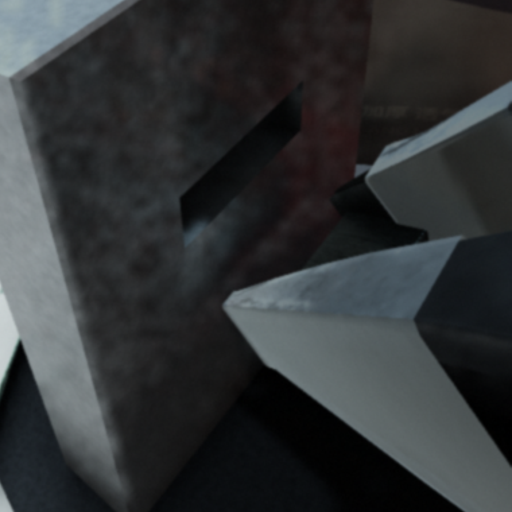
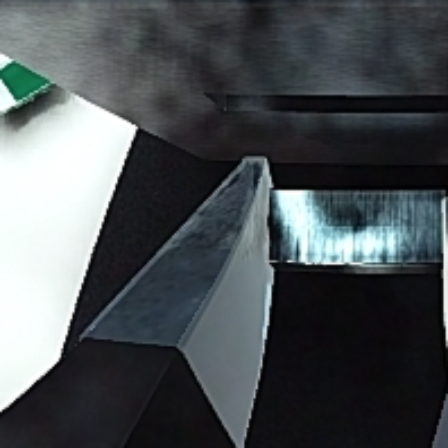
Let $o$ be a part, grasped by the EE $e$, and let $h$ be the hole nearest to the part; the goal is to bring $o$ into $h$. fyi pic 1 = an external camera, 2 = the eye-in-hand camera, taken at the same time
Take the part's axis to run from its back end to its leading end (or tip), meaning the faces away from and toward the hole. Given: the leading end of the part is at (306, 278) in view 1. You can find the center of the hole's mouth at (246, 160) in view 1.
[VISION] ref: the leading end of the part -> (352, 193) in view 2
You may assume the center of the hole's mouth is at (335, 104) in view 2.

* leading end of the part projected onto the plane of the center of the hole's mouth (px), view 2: (353, 132)
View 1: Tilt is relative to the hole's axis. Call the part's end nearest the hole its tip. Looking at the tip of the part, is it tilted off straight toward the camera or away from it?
Away
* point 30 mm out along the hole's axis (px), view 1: (472, 241)
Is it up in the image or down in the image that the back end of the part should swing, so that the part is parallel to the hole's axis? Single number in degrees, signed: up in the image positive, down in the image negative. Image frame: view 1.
-9
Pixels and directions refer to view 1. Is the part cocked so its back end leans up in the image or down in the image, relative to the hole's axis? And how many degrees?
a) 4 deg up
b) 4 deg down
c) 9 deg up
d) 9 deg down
c
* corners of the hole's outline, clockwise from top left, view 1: (179, 197), (302, 80), (300, 130), (184, 248)
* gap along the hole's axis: 10.2 mm
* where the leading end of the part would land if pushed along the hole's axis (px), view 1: (249, 251)
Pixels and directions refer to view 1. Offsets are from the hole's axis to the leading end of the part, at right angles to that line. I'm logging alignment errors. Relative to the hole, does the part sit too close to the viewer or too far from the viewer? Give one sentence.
It sits too far from the viewer.
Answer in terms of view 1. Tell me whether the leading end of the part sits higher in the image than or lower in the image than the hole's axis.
lower
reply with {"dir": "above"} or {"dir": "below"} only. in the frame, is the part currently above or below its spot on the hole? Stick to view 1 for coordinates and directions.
{"dir": "below"}
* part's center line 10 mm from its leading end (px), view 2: (351, 253)
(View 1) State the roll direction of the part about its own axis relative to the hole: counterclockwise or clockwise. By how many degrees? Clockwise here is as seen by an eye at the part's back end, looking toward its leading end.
1 deg counterclockwise
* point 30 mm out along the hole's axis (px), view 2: (331, 328)
